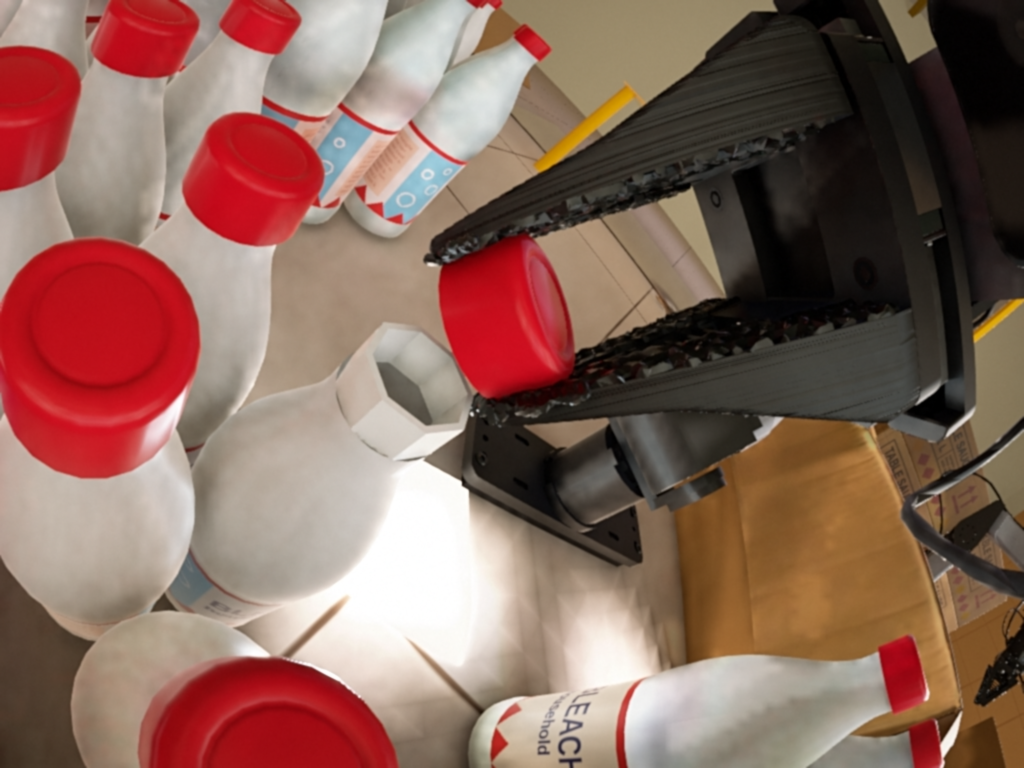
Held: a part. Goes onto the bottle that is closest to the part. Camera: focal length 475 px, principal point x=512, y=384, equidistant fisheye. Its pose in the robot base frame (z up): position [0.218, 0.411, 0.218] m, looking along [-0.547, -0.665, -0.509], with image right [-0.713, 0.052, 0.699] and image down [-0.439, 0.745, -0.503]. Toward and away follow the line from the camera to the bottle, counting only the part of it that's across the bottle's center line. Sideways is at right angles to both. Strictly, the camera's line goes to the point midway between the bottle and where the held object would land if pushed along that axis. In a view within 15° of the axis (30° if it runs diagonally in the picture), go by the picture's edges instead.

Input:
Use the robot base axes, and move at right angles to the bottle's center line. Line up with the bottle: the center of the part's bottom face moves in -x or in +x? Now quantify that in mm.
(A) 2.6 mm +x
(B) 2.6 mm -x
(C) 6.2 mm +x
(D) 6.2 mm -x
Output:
C

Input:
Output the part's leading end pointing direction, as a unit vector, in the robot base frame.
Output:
[0.34, -0.11, -0.93]

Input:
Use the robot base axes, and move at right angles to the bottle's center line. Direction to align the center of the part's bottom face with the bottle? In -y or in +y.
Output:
+y

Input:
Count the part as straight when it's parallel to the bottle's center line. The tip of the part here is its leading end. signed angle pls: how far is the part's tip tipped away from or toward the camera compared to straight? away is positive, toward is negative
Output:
-4.6°

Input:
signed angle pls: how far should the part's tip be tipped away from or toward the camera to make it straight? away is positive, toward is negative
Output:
+4.6°

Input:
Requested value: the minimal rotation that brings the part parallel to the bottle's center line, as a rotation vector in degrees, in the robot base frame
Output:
[7, 20, 0]

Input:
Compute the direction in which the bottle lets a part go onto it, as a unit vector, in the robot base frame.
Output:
[0.00, 0.00, -1.00]

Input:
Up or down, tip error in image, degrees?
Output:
Up 20.5°

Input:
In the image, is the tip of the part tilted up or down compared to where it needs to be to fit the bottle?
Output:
up

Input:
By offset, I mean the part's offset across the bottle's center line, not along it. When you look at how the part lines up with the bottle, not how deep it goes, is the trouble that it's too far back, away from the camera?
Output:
Yes

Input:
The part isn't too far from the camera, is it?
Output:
Yes, it is.
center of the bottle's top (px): x=422, y=375
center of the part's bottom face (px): x=480, y=325
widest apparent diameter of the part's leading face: 154 px
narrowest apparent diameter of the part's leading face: 61 px
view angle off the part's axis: 67.0°
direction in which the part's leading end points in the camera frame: [-0.90, 0.24, 0.36]
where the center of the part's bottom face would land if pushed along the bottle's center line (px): x=451, y=349
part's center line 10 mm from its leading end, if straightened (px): x=516, y=294
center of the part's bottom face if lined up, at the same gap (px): x=452, y=349
